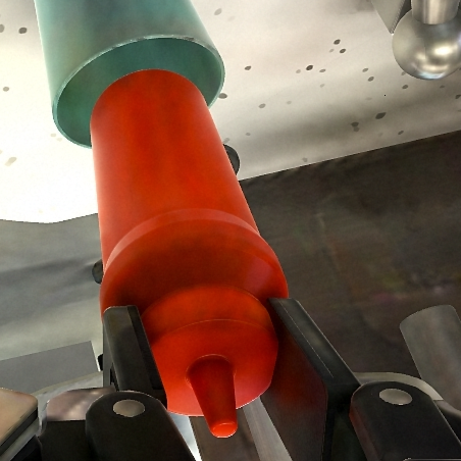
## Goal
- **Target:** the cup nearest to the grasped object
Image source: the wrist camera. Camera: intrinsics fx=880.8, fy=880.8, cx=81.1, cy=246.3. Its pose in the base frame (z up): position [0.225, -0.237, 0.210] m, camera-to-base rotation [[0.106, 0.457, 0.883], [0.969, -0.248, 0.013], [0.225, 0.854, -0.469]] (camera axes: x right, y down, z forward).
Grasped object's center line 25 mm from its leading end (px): x=161, y=172

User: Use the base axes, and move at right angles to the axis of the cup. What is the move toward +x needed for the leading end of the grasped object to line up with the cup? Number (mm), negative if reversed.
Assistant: 2.2
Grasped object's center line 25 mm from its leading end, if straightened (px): x=174, y=197
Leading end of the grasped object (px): x=148, y=119

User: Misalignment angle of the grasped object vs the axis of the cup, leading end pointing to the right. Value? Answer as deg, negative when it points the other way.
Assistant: 2

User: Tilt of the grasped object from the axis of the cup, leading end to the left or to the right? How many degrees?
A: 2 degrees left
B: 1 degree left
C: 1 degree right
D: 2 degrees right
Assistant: D

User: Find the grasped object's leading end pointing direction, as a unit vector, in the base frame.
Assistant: [0.39, 0.10, -0.92]
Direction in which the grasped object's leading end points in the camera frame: [-0.07, -0.63, 0.78]
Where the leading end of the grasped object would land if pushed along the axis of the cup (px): x=139, y=93
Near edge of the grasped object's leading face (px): x=132, y=69

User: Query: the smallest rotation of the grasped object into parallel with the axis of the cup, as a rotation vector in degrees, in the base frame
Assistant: [-6, 23, 0]
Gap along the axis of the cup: 9.1 mm
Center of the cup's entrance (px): x=139, y=98

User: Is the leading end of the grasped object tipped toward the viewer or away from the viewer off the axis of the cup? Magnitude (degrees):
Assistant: 24 degrees away

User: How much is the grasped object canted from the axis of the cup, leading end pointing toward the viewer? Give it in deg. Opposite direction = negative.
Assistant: -24

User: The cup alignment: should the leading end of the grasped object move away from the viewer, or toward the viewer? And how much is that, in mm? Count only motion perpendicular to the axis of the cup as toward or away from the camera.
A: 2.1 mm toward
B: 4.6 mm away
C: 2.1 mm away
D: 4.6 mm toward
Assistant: C

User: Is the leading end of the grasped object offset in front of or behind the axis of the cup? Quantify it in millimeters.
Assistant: 2.1 mm in front
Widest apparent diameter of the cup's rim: 170 px
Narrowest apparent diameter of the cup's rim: 101 px
